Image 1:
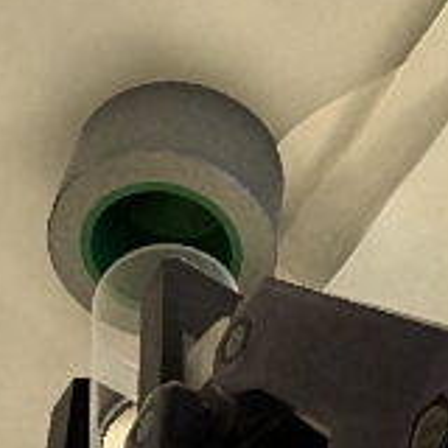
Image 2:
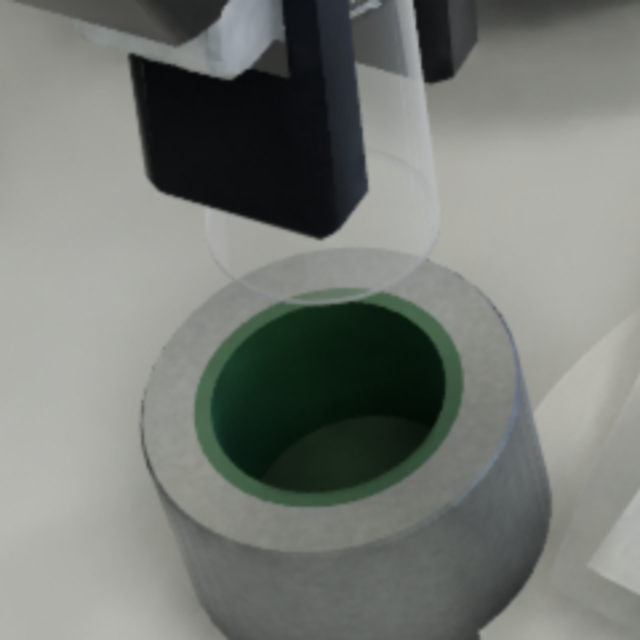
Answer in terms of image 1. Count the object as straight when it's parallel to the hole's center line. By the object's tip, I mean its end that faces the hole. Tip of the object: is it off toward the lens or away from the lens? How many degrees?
Away from the lens, 9°
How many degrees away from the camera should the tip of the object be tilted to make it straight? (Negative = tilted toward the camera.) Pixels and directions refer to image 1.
-9°
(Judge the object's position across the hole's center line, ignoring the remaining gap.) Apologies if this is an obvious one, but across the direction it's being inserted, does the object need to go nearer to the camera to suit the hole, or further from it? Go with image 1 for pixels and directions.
further
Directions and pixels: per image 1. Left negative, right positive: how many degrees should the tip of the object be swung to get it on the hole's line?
6°
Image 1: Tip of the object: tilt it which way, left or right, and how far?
6° to the right
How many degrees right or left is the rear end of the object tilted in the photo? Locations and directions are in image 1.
6° right.
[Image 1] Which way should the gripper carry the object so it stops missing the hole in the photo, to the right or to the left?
It should carry it to the left.
